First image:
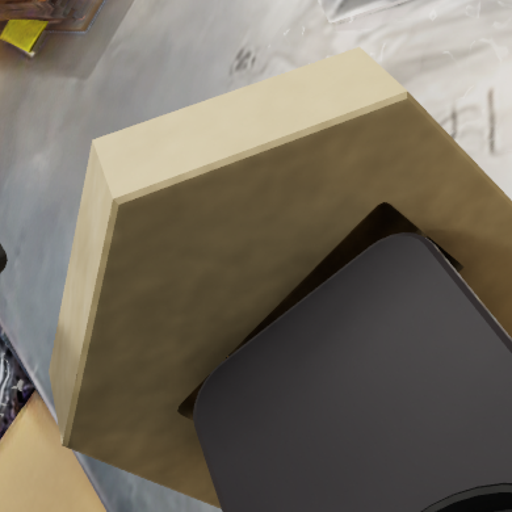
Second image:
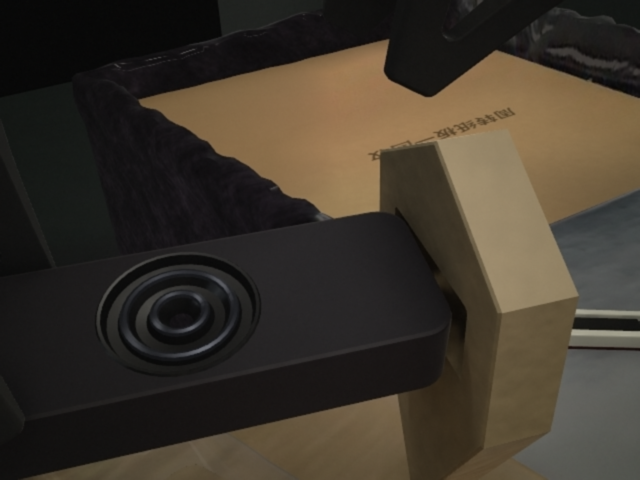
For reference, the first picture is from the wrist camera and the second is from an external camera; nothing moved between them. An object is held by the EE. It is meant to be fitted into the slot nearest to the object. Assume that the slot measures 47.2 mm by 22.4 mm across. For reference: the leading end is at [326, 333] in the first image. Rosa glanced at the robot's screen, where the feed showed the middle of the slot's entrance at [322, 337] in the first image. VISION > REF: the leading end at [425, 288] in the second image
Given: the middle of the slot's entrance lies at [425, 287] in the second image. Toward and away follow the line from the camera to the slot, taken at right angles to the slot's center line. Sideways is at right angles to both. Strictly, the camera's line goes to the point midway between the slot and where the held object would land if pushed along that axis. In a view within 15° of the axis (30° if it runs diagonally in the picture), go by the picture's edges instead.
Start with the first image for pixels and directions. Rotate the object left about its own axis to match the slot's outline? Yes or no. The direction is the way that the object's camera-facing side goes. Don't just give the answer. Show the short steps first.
Across its leading end, its midline runs from [235, 405] to [419, 261]
Matched to the slot, that would run from [246, 412] to [410, 252]
So it's rolled about 8° right
Answer: Yes
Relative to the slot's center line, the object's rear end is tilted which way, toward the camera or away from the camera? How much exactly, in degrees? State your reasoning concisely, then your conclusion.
If it were straight, the object would be seen about 44° from end-on
It's seen about 43° from end-on
Its rear end leans 44 - 43 = 1° toward the camera, so its leading end points away from the camera
Answer: Toward, 1 degree
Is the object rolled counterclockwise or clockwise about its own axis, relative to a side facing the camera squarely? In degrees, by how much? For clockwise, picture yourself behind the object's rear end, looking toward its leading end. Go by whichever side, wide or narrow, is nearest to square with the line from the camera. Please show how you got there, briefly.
Across its leading end, its midline runs from [235, 405] to [419, 261]
Square to the camera, that would run from [222, 392] to [428, 277]
So it's rolled about 12° counterclockwise
Answer: Counterclockwise, 12 degrees
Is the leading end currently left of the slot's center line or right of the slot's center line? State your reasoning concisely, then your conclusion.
Leading end at [326, 333], slot at [322, 337]
Gap along the axis ≈ 0.4 mm
Pushed straight in, it lands at [326, 332]
Its miss has a component of 5.3 px right
Scale that way ≈ 6.26 px/mm
Offset = 5.3 / 6.26 = 0.8 mm
Answer: Right
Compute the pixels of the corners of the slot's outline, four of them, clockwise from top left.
[384, 197], [464, 267], [268, 458], [171, 412]
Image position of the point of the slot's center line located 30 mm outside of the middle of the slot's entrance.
[400, 471]
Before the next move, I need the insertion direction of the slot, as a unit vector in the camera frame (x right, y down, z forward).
[-0.40, -0.53, 0.75]
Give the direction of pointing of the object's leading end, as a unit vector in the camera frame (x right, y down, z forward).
[-0.38, -0.53, 0.76]
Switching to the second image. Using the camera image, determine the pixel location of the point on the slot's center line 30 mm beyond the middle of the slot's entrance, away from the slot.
[314, 310]
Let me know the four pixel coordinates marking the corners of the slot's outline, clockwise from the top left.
[394, 204], [468, 310], [460, 380], [393, 268]
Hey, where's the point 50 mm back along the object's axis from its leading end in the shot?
[234, 324]
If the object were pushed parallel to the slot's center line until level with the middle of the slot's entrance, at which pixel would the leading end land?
[427, 288]
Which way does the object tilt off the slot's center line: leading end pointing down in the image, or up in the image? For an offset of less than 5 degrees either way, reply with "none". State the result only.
none
